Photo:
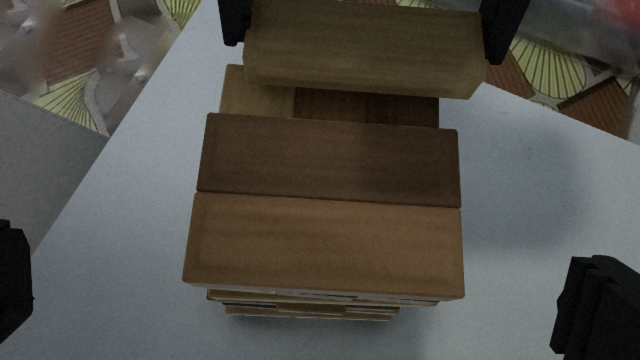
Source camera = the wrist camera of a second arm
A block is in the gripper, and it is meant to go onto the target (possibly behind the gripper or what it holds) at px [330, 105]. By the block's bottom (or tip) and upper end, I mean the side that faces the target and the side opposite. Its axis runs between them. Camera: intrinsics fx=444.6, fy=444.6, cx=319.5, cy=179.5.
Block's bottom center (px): (359, 60)
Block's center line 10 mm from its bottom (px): (364, 40)
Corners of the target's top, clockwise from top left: (296, 69), (368, 75), (366, 143), (290, 137)
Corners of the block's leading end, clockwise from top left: (253, 21), (465, 38), (469, 101), (246, 84)
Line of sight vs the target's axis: 28°
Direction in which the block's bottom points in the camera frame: [-0.06, 0.32, 0.95]
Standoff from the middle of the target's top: 0.27 cm
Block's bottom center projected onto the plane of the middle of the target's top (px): (358, 65)

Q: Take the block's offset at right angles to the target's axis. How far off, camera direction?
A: 15.4 mm too far from the camera.

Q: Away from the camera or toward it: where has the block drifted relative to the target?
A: Away from it

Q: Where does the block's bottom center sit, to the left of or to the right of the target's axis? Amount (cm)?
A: 0.61 cm right

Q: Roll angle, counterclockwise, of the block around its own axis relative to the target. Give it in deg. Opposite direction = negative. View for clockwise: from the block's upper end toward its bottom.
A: 1

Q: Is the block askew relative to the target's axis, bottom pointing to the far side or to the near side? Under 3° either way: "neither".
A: neither
